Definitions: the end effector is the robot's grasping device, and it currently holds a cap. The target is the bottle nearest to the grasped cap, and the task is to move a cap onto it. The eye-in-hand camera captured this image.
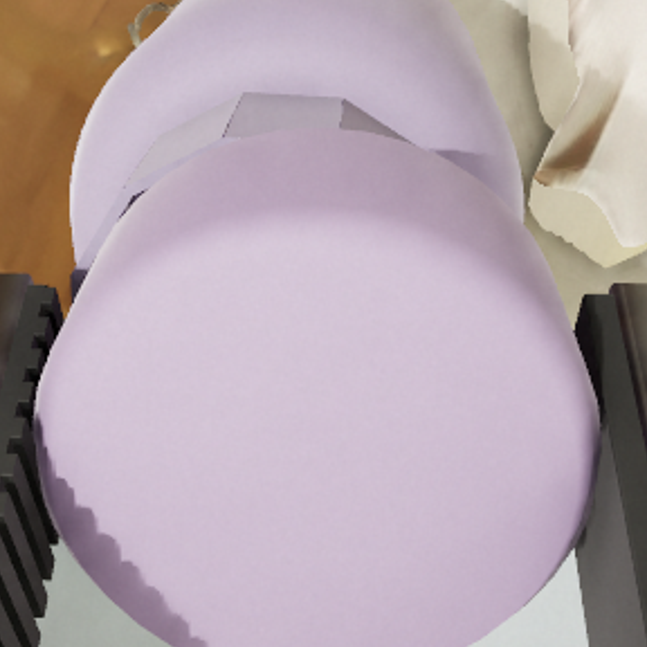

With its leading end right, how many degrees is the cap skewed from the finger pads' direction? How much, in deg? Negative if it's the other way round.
1

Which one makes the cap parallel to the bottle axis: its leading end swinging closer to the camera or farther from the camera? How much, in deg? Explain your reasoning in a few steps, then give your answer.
If it were straight, the cap would be seen about 25° from end-on
It's seen about 30° from end-on
Its back end leans 30 - 25 = 5° farther from the camera, so its leading end points closer to the camera
Answer: 5° farther

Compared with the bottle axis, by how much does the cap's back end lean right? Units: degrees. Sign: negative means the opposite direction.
1
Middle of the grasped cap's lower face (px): (320,354)
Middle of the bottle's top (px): (272,338)
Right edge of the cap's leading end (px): (555,384)
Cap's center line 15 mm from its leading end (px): (316,424)
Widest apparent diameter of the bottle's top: 411 px
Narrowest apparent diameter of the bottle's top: 371 px
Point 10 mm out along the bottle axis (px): (265,376)
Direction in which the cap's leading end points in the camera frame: [0.05, -0.47, 0.88]
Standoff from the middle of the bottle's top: 3.2 mm
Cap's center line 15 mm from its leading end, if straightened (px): (314,415)
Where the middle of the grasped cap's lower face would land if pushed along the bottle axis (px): (321,342)
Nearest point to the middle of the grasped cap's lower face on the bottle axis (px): (270,350)
